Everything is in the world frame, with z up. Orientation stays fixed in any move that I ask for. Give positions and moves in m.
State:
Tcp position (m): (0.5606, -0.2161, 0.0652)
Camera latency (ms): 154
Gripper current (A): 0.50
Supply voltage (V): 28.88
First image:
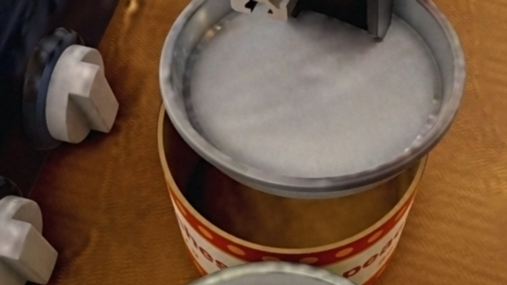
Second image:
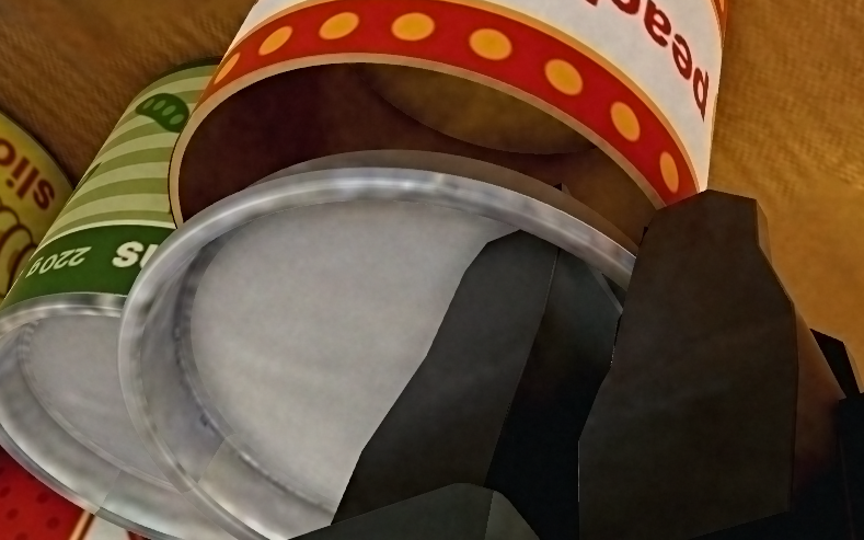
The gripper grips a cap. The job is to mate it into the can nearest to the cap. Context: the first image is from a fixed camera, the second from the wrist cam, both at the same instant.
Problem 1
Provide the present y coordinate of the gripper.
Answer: -0.2161

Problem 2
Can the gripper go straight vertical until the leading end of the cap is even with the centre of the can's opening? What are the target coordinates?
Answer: (0.5606, -0.2161, 0.0512)
